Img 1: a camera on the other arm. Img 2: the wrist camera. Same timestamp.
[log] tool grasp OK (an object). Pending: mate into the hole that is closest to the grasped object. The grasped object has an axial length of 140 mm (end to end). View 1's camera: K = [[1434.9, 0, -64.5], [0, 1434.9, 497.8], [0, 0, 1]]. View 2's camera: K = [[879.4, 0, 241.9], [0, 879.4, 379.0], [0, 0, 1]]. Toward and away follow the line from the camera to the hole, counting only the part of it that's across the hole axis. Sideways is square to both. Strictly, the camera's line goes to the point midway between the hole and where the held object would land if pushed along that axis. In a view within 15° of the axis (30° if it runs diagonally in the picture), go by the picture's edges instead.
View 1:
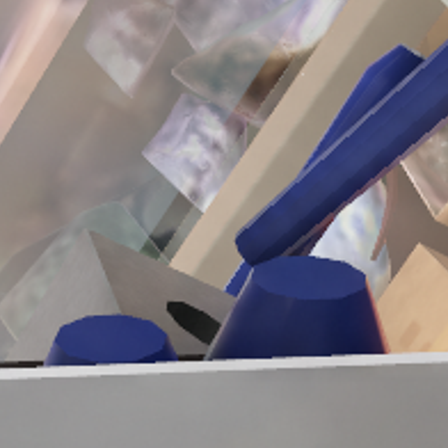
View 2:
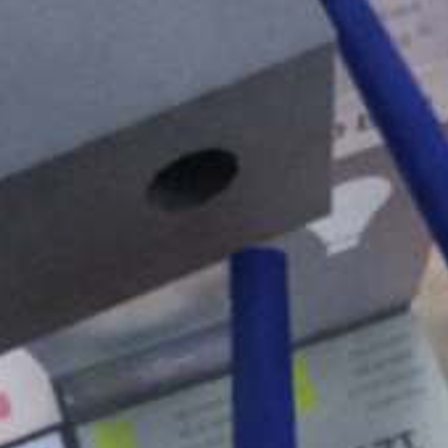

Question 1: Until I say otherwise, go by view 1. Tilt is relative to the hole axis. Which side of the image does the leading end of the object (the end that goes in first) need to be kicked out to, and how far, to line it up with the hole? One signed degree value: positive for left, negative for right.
-13.5°
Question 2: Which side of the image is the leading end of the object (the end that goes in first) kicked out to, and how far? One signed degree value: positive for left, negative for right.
13.5°
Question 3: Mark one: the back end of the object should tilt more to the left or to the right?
left
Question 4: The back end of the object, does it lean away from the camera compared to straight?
No
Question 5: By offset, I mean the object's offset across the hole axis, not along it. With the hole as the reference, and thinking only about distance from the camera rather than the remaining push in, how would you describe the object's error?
Further from the camera than the target
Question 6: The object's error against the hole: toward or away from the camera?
Away
